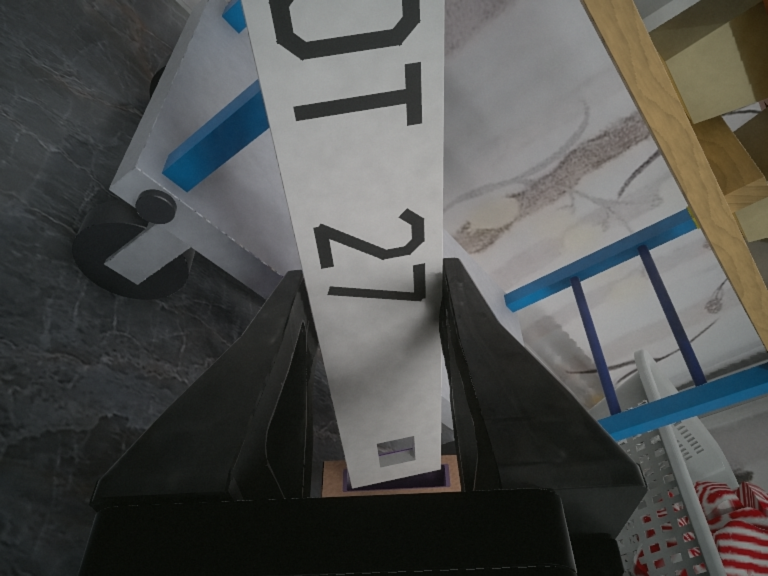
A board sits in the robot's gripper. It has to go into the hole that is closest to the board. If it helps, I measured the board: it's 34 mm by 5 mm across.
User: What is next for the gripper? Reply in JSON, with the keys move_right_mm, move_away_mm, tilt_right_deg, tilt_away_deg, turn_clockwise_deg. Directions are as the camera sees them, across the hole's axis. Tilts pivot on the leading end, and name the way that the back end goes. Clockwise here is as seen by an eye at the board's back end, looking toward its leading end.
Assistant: {"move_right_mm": 0.0, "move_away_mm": 0.2, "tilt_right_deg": -1, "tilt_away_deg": -1, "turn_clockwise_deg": 10}
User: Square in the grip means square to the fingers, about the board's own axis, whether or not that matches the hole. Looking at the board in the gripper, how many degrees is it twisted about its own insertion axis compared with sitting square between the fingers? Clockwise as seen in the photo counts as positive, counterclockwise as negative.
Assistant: -10°
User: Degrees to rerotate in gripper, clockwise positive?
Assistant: +10°
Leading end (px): x=395, y=473
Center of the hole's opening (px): x=396, y=477
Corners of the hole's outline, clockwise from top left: x=347, y=469, x=444, y=464, x=446, y=486, x=346, y=490
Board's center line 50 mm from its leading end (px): x=387, y=398
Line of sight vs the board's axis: 27°
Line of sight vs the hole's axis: 25°
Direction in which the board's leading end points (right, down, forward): [0.06, 0.69, 0.72]
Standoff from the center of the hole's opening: 4.4 mm
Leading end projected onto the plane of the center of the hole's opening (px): x=396, y=478
